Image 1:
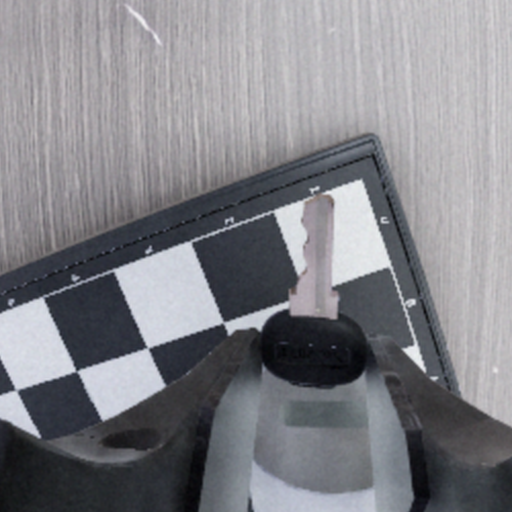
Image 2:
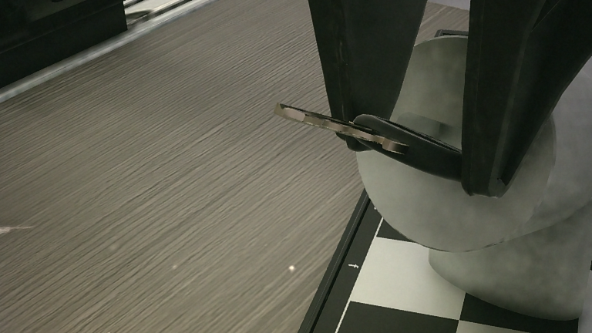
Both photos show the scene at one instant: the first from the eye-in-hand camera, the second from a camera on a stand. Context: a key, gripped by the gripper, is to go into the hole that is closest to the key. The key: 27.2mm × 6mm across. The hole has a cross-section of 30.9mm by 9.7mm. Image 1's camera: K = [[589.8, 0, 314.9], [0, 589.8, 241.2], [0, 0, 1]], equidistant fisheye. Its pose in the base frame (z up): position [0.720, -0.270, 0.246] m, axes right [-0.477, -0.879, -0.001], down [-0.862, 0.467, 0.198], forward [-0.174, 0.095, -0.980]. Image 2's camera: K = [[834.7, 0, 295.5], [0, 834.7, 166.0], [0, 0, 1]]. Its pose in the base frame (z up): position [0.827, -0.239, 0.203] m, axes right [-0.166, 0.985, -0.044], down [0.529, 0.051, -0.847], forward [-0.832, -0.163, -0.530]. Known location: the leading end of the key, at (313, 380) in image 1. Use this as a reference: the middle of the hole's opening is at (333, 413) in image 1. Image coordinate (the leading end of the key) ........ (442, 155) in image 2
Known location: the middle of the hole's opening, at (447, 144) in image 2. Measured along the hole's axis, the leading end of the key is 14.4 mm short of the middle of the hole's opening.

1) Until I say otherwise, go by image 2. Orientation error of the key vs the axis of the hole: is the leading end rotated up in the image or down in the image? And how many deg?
8.6° down

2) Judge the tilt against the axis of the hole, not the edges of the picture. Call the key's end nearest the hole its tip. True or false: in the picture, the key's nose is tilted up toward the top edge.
False

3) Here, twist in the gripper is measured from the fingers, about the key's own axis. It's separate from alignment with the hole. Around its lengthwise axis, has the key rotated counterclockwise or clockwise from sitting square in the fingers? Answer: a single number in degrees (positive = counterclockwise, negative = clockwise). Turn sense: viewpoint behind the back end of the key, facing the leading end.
-5.1

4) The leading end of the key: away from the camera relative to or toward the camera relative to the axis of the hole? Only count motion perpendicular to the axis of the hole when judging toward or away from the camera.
toward

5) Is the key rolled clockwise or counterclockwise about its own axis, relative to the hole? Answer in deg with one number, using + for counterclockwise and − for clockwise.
-4.7

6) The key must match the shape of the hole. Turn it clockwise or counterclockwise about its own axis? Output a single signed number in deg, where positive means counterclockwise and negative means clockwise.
4.7

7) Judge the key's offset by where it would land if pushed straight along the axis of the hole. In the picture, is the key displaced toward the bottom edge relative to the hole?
Yes

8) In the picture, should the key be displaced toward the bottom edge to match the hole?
No

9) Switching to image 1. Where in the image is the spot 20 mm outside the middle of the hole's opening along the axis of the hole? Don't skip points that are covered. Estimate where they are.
(335, 367)

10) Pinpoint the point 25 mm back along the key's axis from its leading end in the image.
(313, 323)

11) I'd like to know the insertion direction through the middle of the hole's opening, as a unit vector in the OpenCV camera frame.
[0.00, 0.81, 0.58]

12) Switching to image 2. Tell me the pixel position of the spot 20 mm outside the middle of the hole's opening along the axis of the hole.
(409, 147)

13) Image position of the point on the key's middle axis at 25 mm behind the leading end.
(393, 142)

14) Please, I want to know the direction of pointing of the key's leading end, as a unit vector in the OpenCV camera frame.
[0.55, 0.10, 0.83]

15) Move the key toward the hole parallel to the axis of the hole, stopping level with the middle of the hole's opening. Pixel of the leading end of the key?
(468, 152)

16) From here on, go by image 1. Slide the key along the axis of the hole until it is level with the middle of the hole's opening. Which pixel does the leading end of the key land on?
(313, 412)

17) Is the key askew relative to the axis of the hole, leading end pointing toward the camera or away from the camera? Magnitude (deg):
9.0° away

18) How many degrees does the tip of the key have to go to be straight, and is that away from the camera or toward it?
9.0°, toward the camera

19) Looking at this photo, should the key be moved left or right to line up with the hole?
It should be moved right.

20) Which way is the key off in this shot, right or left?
It's off to the left.
